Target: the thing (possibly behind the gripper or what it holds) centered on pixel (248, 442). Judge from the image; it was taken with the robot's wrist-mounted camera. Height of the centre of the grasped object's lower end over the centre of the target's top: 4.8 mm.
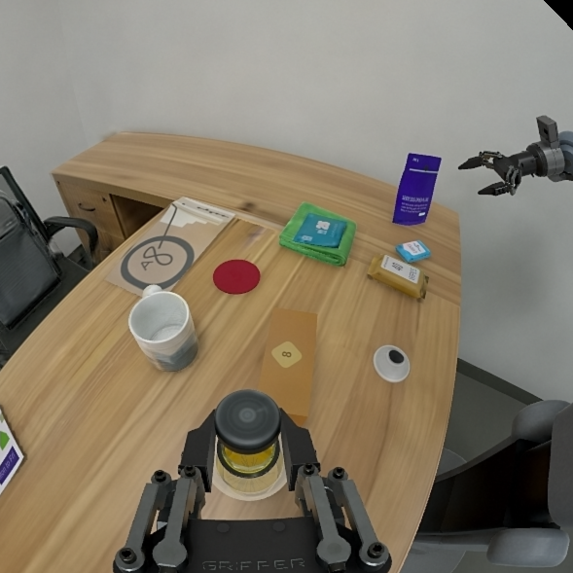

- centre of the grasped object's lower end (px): [247, 424]
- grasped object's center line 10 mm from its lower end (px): [247, 417]
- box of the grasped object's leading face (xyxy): [214, 397, 280, 455]
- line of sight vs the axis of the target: 11°
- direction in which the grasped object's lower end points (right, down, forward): [-0.01, 0.75, 0.66]
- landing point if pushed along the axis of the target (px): [247, 426]
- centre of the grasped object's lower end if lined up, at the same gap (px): [248, 440]
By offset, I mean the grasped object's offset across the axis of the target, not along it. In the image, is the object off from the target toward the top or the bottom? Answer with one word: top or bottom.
top
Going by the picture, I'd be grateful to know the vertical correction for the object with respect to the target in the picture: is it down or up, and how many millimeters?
Down, 10 mm
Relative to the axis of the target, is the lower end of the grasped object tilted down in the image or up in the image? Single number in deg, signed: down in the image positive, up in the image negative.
11
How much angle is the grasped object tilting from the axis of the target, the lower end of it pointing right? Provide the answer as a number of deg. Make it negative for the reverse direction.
0
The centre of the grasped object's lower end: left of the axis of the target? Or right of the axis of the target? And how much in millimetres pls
0 mm
